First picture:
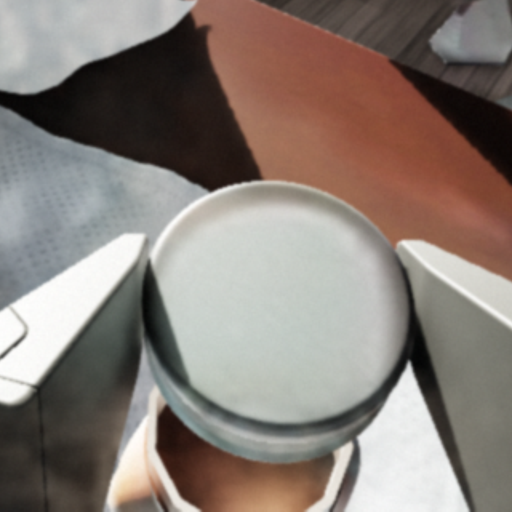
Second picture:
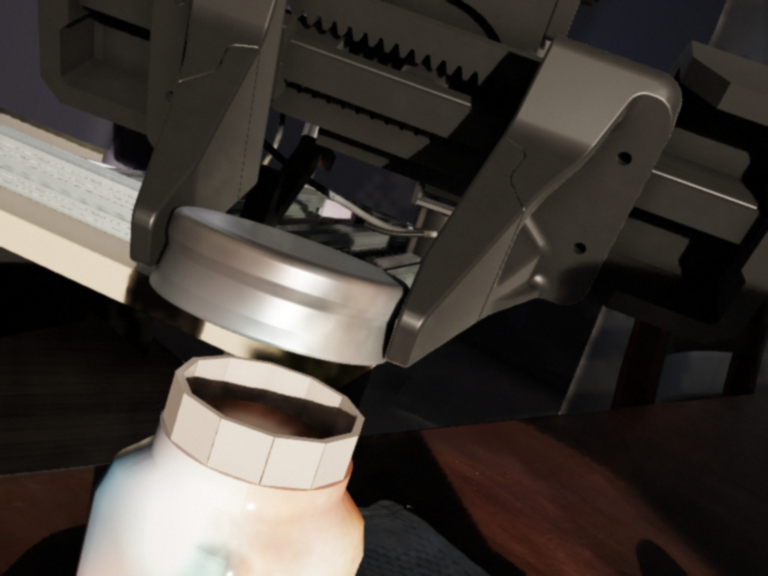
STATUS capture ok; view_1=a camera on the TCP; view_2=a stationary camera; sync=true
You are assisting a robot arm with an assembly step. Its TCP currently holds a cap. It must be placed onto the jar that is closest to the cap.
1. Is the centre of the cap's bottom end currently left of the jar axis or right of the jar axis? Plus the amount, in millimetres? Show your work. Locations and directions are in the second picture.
Bottom at [271, 317], jar at [272, 395]
Gap along the axis ≈ 16.7 mm
Pushed straight on, it lands at [244, 405]
Its miss has a component of 24.0 px left
Scale that way ≈ 5.6 px/mm
Offset = 24.0 / 5.6 = 4.3 mm
Answer: Left, 4.3 mm
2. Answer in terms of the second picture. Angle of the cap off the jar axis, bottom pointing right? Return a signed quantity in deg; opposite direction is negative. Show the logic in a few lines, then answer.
Bottom at [271, 317]
10 mm back along its center line: [290, 262]
If it were straight, that would be at [289, 262]
The difference has a component of 1.6 px right
At about 5.99 px/mm, that's 1.6 / 5.99 = 0.3 mm
Its rear end leans asin(0.3 / 10) = 2° that way, so its bottom points left
Answer: -2
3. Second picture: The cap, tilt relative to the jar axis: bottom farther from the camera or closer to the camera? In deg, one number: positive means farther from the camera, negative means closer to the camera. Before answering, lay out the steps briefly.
If it were straight, the cap would be seen about 74° from end-on
It's seen about 79° from end-on
Its rear end leans 79 - 74 = 5° farther from the camera, so its bottom points closer to the camera
Answer: -5
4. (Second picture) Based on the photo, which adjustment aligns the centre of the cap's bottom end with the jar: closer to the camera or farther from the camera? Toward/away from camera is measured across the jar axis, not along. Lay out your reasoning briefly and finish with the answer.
The second picture: bottom at [271, 317], jar at [272, 395]
The first picture: bottom at [270, 324], jar at [248, 421]
Let g be the gap along the axis, d the offset away from the second picture's camera, and s the offset to the right in the second picture
s ≈ -4.3 mm
In the second picture it looks 12.4 mm out along the axis: 0.93 g + 0.36 d + 0.01 s = 12.4
In the first picture it looks 15.2 mm out along the axis: 0.37 g - 0.85 d - 0.38 s = 15.2
Solving: g = 16.7 mm, d = -8.7 mm
Answer: Farther
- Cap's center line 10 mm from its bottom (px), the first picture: [276, 297]
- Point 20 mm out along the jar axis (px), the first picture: [259, 369]
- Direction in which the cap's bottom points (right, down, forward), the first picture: [-0.02, 0.65, 0.76]
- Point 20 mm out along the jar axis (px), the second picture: [304, 295]
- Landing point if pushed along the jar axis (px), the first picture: [261, 370]
